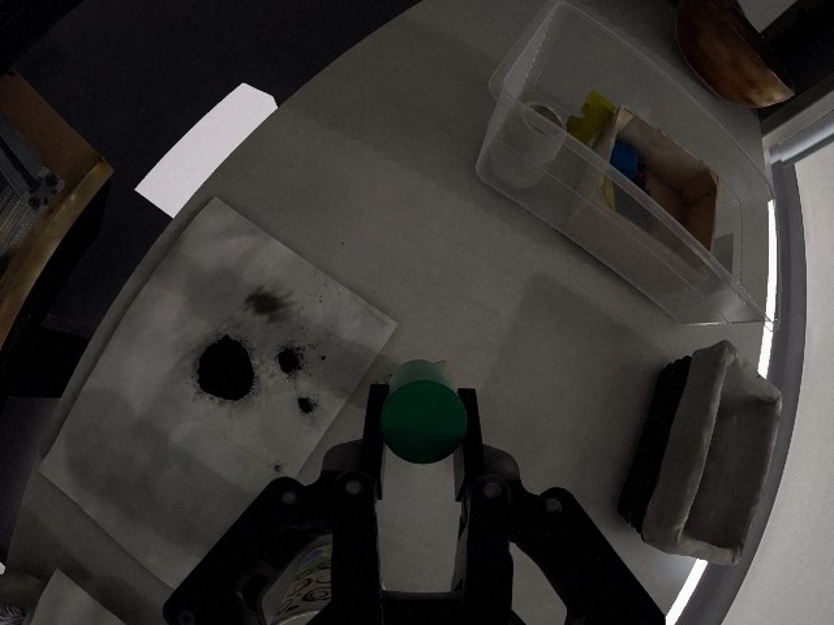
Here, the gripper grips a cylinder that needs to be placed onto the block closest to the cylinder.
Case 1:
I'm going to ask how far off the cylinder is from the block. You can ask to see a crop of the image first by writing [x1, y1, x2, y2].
[320, 300, 510, 490]
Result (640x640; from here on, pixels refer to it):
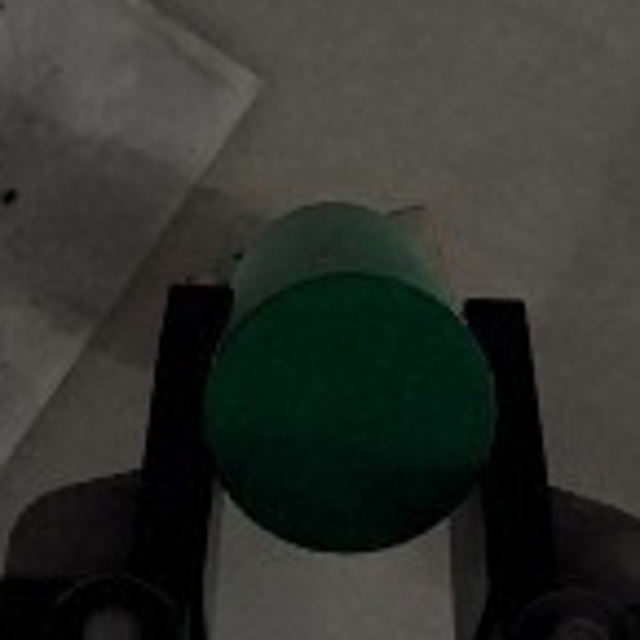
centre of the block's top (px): (359, 324)
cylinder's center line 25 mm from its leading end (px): (338, 343)
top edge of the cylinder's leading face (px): (332, 200)
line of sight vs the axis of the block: 13°
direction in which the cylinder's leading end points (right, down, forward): [-0.03, -0.01, 1.00]
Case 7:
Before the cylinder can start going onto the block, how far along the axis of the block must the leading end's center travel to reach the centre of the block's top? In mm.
Hard to tell when looking along the axis: about 3 to 23 mm. A side view would settle it.
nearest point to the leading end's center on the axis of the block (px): (368, 325)
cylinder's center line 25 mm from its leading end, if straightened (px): (375, 300)
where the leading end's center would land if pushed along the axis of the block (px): (324, 301)
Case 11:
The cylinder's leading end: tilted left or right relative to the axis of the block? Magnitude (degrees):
10° right
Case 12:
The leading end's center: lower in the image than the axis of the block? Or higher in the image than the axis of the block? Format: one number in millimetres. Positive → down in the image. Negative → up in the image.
-3.4
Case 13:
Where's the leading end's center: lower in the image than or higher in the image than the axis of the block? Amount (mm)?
3.4 mm higher
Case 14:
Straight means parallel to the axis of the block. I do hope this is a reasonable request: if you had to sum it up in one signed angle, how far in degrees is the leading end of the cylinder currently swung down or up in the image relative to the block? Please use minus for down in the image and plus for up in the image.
+12°
